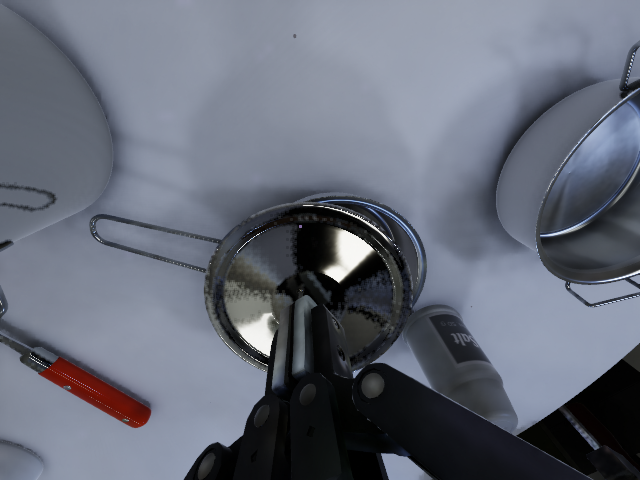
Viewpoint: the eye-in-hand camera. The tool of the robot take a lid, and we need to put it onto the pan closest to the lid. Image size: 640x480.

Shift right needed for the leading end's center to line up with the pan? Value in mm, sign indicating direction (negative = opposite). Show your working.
Leading end at (315, 299), pan at (335, 285)
Gap along the axis ≈ 13.1 mm
Pushed straight on, it lands at (314, 283)
Its miss has a component of 20.7 px left
Scale that way ≈ 1.87 px/mm
Offset = 20.7 / 1.87 = 11.1 mm
So: +11.1
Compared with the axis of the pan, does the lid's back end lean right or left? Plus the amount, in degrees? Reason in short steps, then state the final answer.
Leading end at (315, 299)
10 mm back along its center line: (315, 312)
If it were straight, that would be at (316, 314)
The difference has a component of 1.1 px left
At about 2.24 px/mm, that's 1.1 / 2.24 = 0.5 mm
Its back end leans asin(0.5 / 10) = 3° that way, so its leading end points right
So: left, 3°
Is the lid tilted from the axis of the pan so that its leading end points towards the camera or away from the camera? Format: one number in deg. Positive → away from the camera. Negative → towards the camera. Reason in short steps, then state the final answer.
Leading end at (315, 299)
10 mm back along its center line: (315, 312)
If it were straight, that would be at (316, 314)
The difference has a component of 2.0 px towards the camera
At about 1.68 px/mm, that's 2.0 / 1.68 = 1.2 mm
Its back end leans asin(1.2 / 10) = 7° that way, so its leading end points away from the camera
So: +7
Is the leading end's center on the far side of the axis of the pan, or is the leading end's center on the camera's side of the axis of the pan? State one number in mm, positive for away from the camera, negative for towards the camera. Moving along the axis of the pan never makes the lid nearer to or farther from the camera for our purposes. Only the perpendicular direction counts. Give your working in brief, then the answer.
Leading end at (315, 299), pan at (335, 285)
Gap along the axis ≈ 13.1 mm
Pushed straight on, it lands at (314, 283)
Its miss has a component of 5.5 px towards the camera
Scale that way ≈ 1.5 px/mm
Offset = 5.5 / 1.5 = 3.7 mm
So: -3.7
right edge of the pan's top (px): (427, 271)
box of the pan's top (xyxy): [240, 196, 427, 348]
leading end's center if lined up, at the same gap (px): (338, 301)
